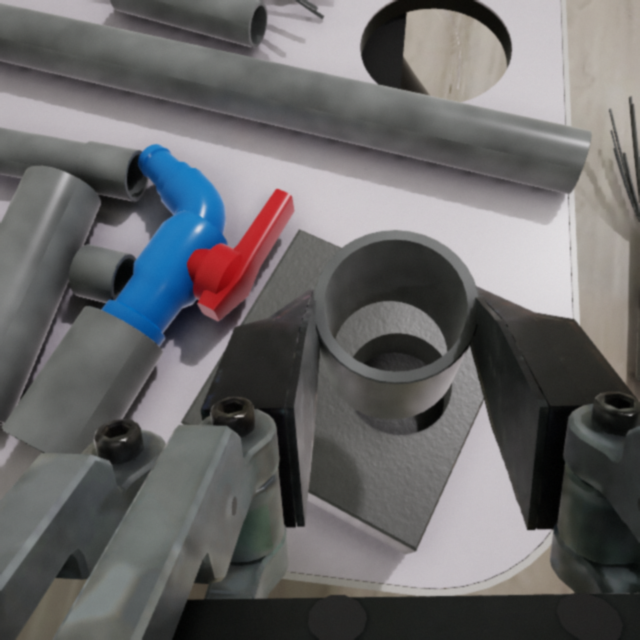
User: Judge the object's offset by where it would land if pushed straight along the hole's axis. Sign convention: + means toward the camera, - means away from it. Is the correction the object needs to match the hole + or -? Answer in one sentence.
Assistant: The correction is -.
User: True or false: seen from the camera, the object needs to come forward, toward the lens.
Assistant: False
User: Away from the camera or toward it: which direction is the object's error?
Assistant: Toward the camera.
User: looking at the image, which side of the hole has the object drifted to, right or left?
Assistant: left
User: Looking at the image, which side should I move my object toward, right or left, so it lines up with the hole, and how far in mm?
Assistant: Right, 3.8 mm
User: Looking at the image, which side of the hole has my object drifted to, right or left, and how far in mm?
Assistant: Left, 3.8 mm
